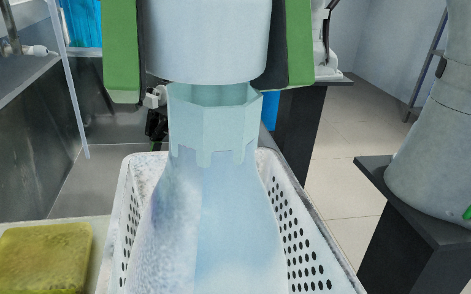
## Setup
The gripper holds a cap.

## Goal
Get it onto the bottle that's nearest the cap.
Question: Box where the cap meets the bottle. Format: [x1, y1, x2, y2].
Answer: [120, 0, 310, 190]
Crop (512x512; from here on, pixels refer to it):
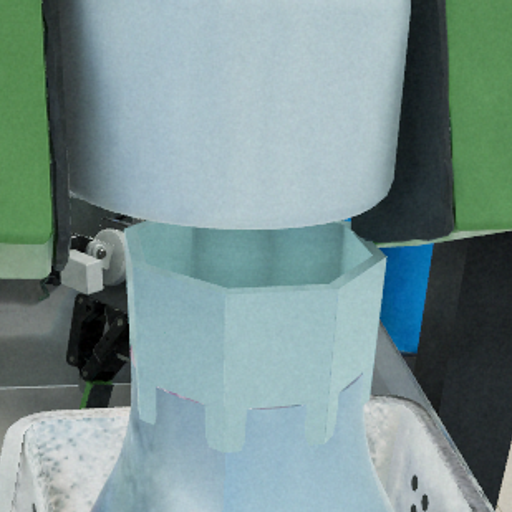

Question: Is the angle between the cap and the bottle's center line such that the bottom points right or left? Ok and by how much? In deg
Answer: 1 degree left

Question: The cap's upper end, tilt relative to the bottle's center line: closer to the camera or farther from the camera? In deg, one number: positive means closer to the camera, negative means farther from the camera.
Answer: 0

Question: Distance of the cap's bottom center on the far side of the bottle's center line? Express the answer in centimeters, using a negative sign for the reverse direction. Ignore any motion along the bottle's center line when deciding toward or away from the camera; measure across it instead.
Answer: -0.1
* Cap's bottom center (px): (226, 181)
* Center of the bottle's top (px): (253, 241)
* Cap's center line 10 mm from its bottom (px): (228, 81)
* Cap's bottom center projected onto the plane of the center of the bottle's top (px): (225, 242)
